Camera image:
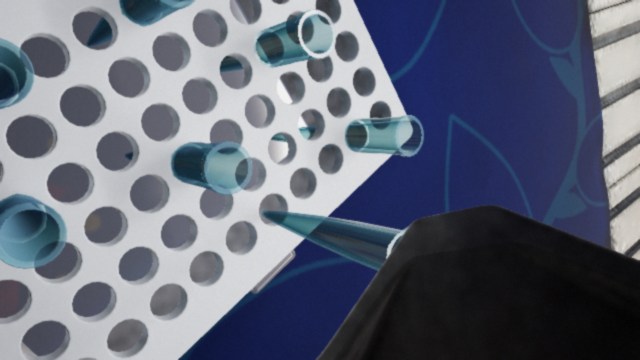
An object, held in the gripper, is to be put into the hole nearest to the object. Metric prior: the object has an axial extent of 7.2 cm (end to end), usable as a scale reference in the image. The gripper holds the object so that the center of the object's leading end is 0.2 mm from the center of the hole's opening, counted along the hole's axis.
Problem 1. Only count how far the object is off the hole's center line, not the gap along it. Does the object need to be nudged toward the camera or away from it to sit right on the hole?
Away from it
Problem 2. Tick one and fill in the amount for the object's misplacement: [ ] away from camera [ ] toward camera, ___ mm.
Toward camera, 2.3 mm
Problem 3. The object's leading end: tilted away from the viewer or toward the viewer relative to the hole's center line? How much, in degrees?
away, 5°
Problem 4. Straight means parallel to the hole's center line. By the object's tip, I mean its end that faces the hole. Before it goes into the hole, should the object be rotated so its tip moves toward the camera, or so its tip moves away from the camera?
It should be rotated so its tip moves toward the camera.
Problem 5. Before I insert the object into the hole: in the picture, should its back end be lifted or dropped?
Lifted
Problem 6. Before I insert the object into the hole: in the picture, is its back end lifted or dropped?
Dropped
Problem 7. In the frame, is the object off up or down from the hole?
down
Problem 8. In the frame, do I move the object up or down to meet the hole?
up
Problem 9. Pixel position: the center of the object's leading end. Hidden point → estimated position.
[265, 213]
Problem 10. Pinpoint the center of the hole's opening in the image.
[273, 209]
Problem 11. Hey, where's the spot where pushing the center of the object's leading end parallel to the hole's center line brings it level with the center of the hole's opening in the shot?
[264, 213]
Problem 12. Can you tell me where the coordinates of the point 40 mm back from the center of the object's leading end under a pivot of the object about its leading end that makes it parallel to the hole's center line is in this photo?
[379, 239]
